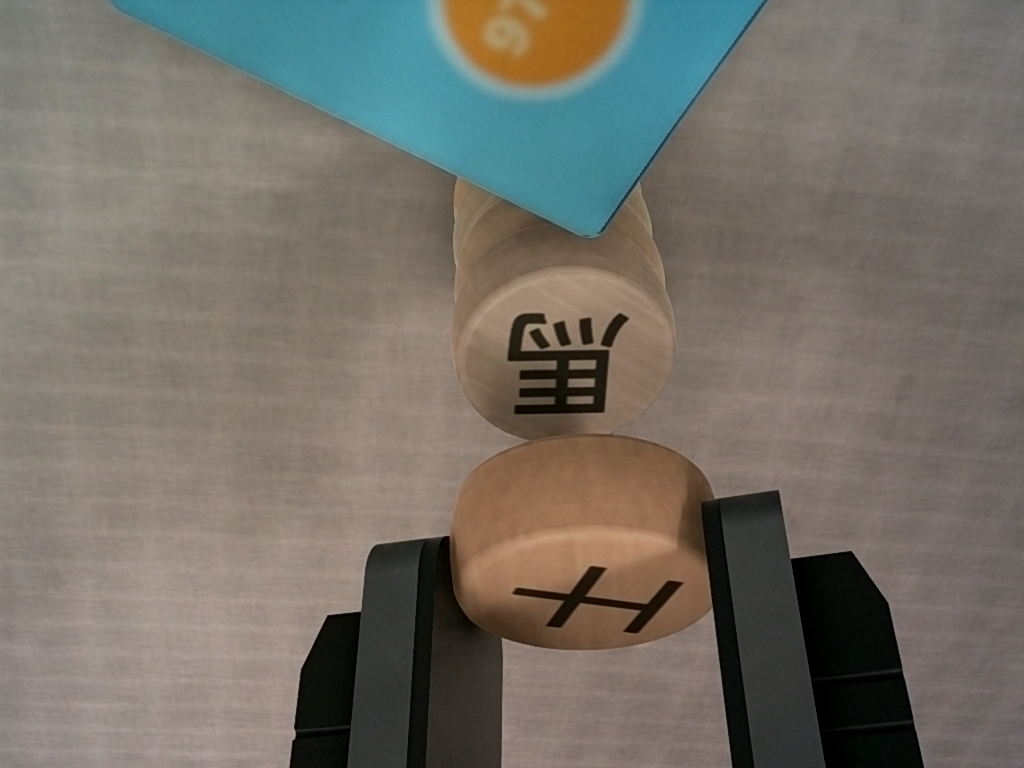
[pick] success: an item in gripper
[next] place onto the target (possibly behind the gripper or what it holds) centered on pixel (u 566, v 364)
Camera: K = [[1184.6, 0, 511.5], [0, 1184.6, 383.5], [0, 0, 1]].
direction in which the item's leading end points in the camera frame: [0.00, -0.81, 0.59]
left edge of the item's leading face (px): [456, 507]
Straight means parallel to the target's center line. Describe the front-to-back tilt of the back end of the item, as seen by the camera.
Leaning away from the camera
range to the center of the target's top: 13.0 cm
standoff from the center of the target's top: 21.5 mm
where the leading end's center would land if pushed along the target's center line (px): [564, 363]
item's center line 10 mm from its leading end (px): [587, 595]
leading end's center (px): [583, 499]
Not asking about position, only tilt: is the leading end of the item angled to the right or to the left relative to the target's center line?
right
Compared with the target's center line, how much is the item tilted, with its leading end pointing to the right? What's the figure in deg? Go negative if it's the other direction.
5
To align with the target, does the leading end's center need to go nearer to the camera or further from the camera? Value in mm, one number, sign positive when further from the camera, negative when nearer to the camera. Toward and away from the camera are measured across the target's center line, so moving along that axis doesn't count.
0.1
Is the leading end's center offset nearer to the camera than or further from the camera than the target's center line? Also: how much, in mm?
nearer, 0.1 mm
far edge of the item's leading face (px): [594, 558]
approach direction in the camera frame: [-0.05, -0.61, 0.79]
